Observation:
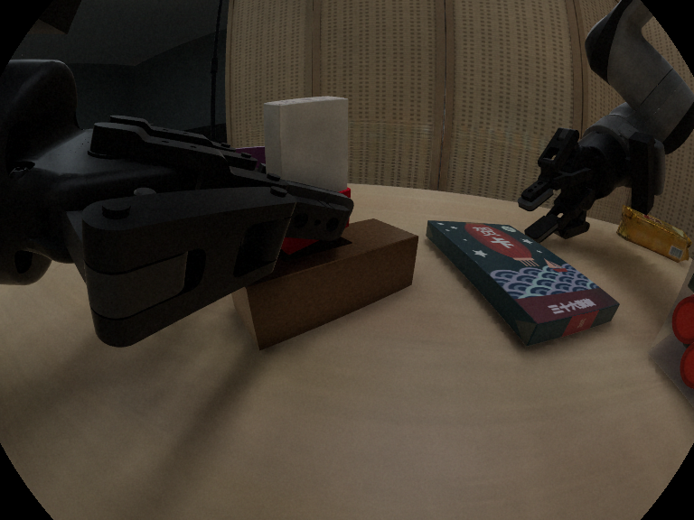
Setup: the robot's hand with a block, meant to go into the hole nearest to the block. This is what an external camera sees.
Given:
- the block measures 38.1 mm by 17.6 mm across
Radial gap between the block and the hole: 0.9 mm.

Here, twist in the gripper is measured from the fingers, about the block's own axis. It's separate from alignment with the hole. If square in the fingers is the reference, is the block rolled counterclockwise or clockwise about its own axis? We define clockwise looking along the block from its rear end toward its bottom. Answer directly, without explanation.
Counterclockwise

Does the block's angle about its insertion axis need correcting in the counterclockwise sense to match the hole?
No.

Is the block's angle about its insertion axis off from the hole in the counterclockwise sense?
Yes.

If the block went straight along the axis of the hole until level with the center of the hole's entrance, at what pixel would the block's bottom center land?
(310, 244)

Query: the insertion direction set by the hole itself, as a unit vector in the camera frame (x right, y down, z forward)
[-0.02, 0.90, 0.44]

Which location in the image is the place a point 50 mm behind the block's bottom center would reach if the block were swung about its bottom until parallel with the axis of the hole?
(309, 131)

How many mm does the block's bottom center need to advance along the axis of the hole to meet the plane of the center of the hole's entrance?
6.9 mm

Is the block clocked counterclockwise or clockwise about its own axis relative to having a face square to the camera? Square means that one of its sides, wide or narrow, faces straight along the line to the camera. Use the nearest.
Counterclockwise

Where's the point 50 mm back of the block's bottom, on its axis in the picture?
(307, 134)

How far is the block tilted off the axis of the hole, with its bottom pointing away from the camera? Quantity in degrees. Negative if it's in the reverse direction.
14

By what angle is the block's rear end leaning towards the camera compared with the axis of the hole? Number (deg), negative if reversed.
14

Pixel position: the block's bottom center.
(310, 232)

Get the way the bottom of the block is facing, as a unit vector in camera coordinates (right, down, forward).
[-0.04, 0.77, 0.64]

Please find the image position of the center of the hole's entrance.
(311, 245)

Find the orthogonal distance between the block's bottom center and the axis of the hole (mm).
1.1 mm
